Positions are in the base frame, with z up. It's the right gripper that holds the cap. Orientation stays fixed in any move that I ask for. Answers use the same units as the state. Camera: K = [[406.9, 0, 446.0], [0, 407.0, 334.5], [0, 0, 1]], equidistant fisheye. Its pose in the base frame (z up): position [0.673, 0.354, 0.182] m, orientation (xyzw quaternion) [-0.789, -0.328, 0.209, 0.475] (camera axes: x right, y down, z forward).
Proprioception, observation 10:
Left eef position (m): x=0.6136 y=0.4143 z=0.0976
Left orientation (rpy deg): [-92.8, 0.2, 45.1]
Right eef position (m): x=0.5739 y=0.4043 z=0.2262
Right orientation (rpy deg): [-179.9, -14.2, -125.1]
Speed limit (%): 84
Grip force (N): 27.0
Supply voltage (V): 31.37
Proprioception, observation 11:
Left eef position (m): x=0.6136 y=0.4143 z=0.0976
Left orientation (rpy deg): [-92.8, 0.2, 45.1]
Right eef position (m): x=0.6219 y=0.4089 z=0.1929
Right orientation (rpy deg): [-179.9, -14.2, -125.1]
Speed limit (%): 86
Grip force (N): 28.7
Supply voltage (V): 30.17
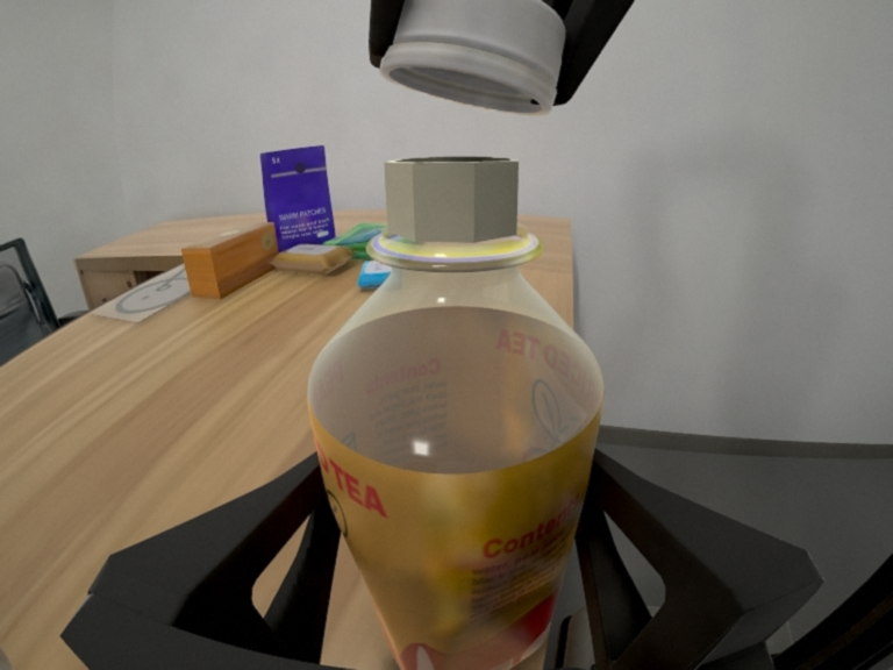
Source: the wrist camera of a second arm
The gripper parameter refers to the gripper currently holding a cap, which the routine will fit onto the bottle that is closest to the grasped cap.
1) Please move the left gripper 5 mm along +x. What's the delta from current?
x=0.0050 y=0.0000 z=0.0000
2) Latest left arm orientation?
[-92.8, 0.2, 45.1]
